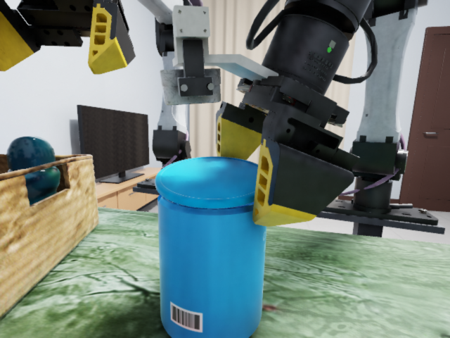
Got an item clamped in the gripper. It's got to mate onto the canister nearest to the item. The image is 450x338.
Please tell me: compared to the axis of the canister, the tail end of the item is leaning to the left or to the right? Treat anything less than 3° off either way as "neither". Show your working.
Lower end at (214, 179)
10 mm back along its center line: (214, 168)
If it were straight, that would be at (214, 168)
The difference has a component of 0.2 px to the left
At about 1.15 px/mm, that's 0.2 / 1.15 = 0.2 mm
Its tail end leans asin(0.2 / 10) = 1° that way, so its lower end points to the right
=> neither
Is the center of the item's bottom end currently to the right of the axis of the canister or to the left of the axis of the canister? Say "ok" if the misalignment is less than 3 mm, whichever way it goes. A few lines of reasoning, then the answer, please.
Lower end at (214, 179), canister at (213, 192)
Gap along the axis ≈ 11.6 mm
Pushed straight on, it lands at (214, 192)
Its miss has a component of 0.5 px to the right
Scale that way ≈ 1.12 px/mm
Offset = 0.5 / 1.12 = 0.4 mm
=> ok
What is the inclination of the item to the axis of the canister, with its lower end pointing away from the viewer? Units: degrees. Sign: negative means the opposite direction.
11
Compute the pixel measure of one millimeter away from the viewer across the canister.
0.3
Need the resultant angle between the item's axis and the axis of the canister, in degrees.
11
